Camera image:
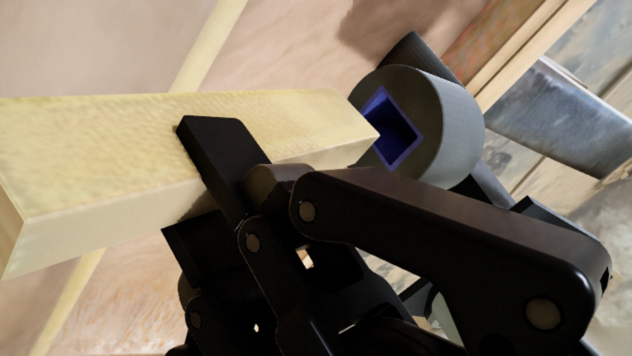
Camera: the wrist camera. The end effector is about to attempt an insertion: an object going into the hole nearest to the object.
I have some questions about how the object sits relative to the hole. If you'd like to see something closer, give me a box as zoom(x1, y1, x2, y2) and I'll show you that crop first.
zoom(130, 0, 450, 320)
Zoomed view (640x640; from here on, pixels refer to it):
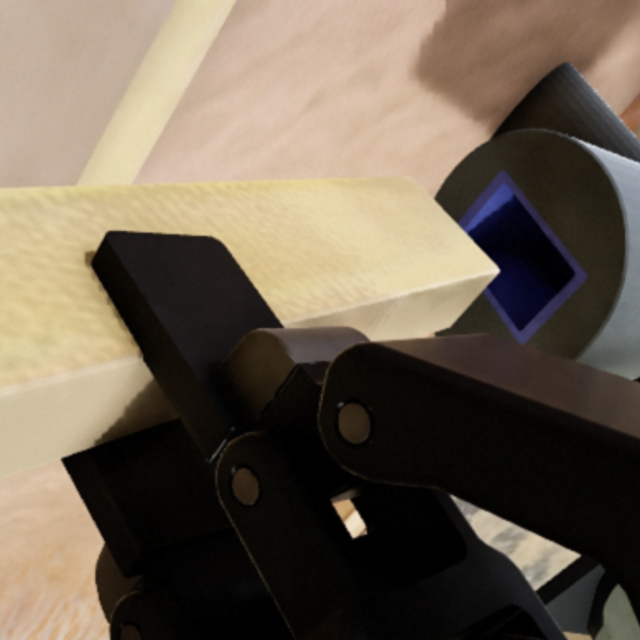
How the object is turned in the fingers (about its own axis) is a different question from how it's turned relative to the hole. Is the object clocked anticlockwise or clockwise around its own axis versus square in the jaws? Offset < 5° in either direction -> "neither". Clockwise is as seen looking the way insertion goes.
neither
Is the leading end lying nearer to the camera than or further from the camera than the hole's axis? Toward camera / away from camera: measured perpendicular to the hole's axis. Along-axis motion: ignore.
Further
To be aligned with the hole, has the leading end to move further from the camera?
No
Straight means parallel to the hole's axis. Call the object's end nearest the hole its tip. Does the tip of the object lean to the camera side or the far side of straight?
It leans to the far side, by 14.1°.
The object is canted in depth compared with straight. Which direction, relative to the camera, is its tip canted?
Away from the camera
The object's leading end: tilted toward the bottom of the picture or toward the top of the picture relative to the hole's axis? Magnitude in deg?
9.3° up
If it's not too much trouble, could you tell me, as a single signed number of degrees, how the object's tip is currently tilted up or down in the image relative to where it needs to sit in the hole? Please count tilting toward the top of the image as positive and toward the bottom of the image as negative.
+9.3°
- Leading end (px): (430, 251)
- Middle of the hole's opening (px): (512, 256)
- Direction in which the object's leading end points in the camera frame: [0.53, -0.18, 0.83]
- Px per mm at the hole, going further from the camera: 3.0
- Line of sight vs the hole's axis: 36.0°
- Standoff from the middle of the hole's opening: 29.2 mm
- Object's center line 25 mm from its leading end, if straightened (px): (361, 239)
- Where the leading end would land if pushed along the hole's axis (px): (498, 264)
